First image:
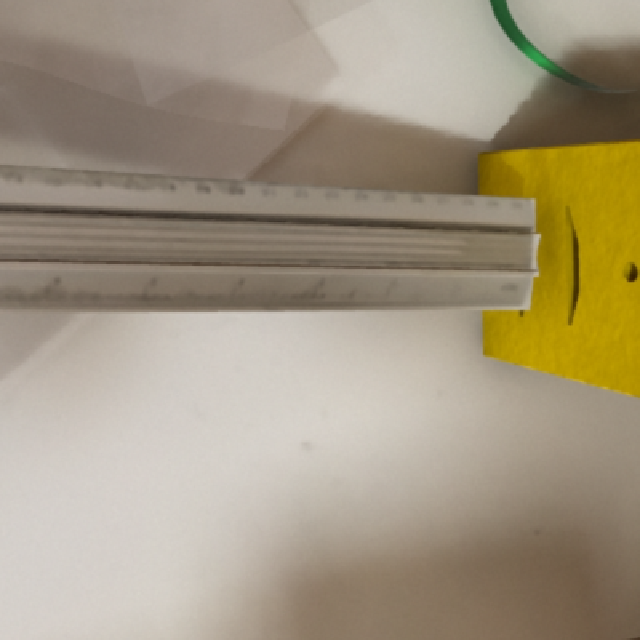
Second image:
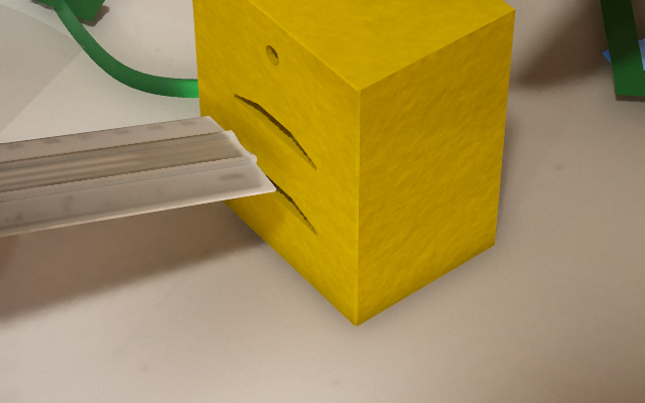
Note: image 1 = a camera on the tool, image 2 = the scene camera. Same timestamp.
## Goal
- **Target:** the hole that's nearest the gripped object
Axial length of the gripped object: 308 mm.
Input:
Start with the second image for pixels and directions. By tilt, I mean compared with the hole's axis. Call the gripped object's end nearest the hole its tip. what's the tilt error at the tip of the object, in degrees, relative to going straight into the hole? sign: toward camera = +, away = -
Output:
-11°
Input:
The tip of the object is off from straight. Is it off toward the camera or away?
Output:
away
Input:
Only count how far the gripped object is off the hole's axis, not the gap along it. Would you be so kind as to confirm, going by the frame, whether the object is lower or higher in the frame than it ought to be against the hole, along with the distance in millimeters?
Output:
Lower, 1.5 mm
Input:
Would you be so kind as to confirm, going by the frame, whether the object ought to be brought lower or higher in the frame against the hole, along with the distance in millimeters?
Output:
Higher, 1.5 mm
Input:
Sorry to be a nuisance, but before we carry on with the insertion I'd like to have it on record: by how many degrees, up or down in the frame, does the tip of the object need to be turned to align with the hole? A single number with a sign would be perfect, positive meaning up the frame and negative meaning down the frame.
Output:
+16°
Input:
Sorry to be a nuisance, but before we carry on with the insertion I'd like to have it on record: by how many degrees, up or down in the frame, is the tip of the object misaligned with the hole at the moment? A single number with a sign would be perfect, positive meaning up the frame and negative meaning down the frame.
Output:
-16°
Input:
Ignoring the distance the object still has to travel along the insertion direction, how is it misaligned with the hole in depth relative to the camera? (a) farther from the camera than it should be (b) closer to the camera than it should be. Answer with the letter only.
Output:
a
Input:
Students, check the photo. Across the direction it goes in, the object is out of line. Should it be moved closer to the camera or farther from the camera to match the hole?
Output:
Closer
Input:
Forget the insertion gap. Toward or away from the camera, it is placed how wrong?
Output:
Too far away from the camera
